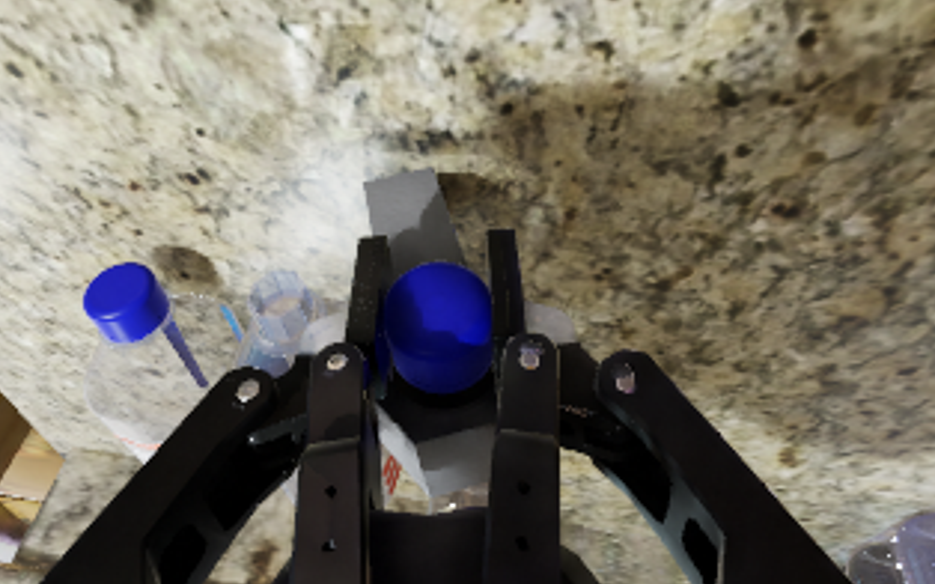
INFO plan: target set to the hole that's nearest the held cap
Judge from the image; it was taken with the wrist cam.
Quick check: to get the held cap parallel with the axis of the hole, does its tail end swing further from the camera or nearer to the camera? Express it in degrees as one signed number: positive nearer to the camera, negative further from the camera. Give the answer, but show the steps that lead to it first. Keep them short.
Leading end at (443, 343)
20 mm back along its center line: (436, 303)
If it were straight, that would be at (436, 301)
The difference has a component of 2.2 px nearer to the camera
At about 3.31 px/mm, that's 2.2 / 3.31 = 0.7 mm
Its tail end leans asin(0.7 / 20) = 2° that way, so its leading end points further from the camera
So: -2

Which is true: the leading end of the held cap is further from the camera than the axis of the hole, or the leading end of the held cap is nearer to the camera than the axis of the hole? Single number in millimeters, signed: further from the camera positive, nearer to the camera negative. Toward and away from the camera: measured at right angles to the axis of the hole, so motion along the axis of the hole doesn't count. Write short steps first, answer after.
Leading end at (443, 343), hole at (444, 351)
Gap along the axis ≈ 1.9 mm
Pushed straight in, it lands at (444, 346)
Its miss has a component of 5.0 px further from the camera
Scale that way ≈ 3.23 px/mm
Offset = 5.0 / 3.23 = 1.5 mm
So: 1.5
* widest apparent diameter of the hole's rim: 118 px
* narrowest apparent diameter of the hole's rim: 107 px
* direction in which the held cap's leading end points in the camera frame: [0.11, 0.71, 0.70]
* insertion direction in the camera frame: [0.11, 0.73, 0.68]
